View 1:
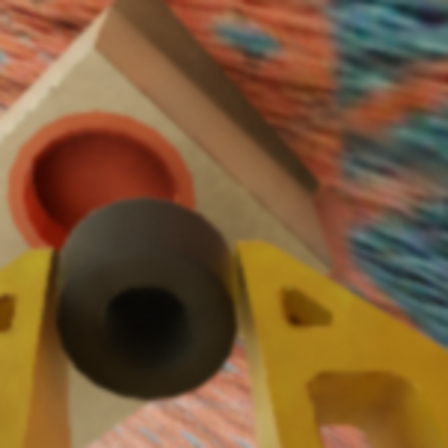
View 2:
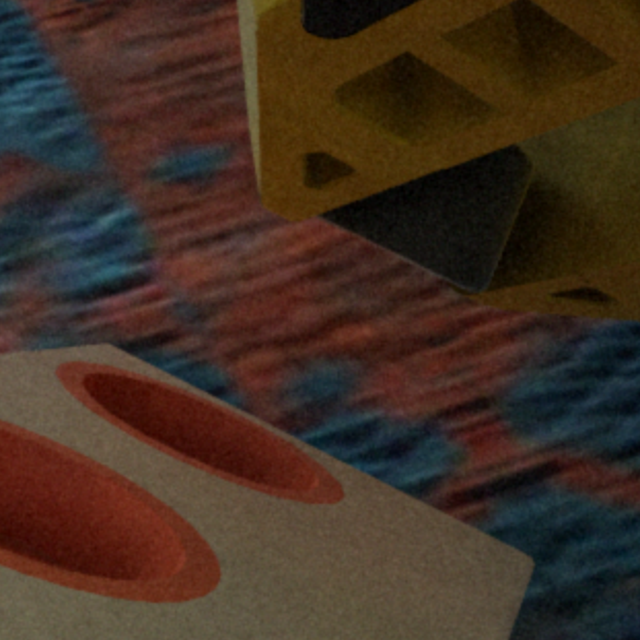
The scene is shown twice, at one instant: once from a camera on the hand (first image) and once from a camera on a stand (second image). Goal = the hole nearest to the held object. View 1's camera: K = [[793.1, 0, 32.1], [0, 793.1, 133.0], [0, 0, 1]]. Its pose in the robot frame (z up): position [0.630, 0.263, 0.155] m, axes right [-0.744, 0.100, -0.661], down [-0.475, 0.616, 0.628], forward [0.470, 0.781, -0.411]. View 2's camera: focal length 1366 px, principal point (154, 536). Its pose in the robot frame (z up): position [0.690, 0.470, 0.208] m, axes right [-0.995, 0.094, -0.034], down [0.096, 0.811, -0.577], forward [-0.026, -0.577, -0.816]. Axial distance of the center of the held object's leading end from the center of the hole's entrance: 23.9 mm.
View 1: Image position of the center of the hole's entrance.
(99, 199)
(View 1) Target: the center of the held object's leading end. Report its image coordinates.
(145, 274)
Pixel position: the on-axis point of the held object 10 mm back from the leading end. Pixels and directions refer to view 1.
(145, 313)
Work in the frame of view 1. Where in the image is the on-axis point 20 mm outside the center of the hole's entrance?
(84, 258)
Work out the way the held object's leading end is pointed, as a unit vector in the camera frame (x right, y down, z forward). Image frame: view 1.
[0.13, -0.34, 0.93]
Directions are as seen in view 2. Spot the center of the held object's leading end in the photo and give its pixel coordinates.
(369, 242)
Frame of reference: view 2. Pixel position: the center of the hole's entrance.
(201, 429)
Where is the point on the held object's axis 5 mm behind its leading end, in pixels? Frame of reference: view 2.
(391, 196)
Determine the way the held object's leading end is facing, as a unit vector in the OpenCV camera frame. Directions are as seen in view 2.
[-0.42, 0.87, 0.24]
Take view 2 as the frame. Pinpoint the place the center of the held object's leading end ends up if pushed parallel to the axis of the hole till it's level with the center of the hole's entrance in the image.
(271, 450)
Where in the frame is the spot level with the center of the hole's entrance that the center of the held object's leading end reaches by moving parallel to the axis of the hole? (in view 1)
(153, 200)
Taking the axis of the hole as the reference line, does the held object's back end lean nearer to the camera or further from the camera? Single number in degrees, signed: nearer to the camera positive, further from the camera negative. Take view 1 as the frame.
+2
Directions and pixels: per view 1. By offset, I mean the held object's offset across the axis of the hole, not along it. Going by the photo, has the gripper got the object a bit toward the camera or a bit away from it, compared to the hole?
A bit toward the camera, 1.7 mm.
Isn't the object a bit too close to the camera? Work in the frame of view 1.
Yes
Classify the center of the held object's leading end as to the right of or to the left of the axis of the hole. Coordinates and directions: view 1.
Right
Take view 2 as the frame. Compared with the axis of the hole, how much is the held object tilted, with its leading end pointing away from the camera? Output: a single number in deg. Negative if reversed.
-3
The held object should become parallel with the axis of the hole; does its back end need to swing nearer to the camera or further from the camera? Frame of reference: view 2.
Nearer
